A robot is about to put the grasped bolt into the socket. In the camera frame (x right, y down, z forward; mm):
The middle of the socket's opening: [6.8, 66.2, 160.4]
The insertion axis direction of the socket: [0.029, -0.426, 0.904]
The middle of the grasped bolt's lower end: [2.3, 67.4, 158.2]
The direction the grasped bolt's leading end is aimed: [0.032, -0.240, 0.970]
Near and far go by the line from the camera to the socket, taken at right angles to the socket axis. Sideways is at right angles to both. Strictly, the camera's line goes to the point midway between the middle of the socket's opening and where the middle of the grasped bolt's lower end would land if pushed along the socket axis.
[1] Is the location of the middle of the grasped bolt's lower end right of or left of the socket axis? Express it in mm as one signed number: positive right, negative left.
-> -4
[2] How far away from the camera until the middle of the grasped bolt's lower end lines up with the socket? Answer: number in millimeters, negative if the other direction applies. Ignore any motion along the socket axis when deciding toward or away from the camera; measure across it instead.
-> 0
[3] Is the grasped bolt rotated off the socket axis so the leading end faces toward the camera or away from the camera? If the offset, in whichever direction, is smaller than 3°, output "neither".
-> away
